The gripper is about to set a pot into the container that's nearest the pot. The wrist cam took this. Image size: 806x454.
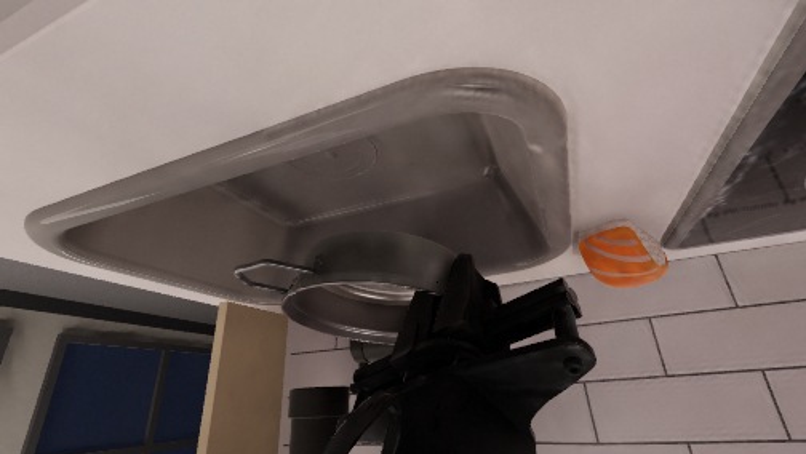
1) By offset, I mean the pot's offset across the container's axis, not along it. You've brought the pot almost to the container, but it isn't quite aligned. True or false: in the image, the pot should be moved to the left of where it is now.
True
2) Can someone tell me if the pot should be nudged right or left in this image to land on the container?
It should be nudged left.
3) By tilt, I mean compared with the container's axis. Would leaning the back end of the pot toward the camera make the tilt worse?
Yes
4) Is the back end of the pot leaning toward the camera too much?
Yes
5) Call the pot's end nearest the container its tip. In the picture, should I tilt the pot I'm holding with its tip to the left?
Yes
